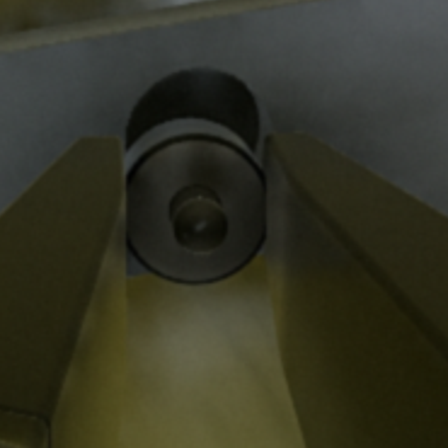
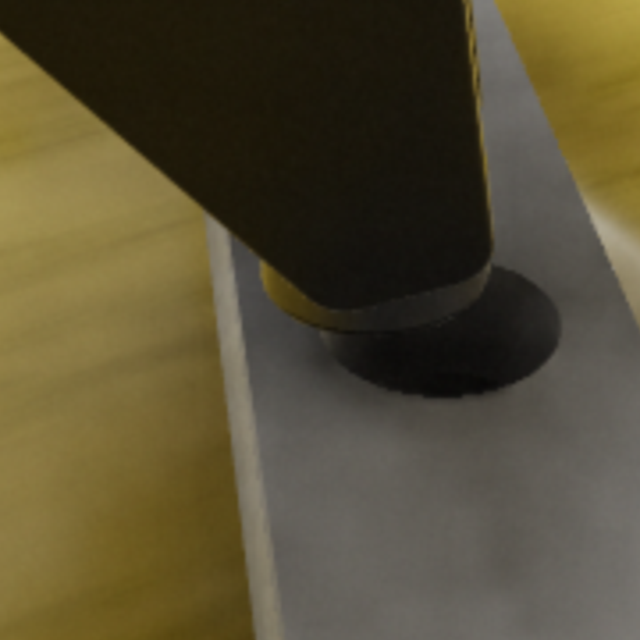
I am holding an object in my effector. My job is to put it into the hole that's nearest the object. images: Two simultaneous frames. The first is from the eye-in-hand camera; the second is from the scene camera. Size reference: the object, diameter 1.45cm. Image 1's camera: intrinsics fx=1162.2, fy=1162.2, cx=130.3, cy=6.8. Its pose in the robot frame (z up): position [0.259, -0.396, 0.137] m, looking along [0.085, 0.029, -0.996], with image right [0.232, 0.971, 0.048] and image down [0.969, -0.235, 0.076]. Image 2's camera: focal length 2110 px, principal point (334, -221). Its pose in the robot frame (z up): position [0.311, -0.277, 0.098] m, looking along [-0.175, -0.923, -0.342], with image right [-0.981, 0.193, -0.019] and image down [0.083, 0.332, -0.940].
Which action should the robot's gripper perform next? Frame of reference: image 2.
Shift the object 4.1 mm to the right and 1.4 mm toward the viewer. Then slide it straight in.

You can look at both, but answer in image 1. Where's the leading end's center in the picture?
(188, 188)

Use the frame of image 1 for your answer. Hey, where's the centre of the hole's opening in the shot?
(199, 142)

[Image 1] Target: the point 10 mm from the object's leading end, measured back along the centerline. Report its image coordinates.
(196, 215)

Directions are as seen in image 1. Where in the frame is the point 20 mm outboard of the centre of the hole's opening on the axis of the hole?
(224, 187)

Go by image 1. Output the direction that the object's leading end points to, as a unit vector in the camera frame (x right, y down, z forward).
[-0.03, -0.09, 1.00]

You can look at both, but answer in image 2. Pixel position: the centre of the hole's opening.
(440, 323)

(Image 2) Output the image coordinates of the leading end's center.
(375, 276)

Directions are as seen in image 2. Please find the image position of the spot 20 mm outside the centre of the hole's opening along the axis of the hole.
(439, 41)

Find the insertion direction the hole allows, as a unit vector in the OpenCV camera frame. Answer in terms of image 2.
[0.02, 0.94, 0.34]

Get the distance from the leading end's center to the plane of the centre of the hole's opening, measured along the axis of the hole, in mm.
2.5

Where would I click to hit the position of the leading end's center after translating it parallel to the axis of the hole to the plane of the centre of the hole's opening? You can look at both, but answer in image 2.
(376, 310)

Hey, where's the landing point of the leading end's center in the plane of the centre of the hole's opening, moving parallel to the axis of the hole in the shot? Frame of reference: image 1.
(186, 182)
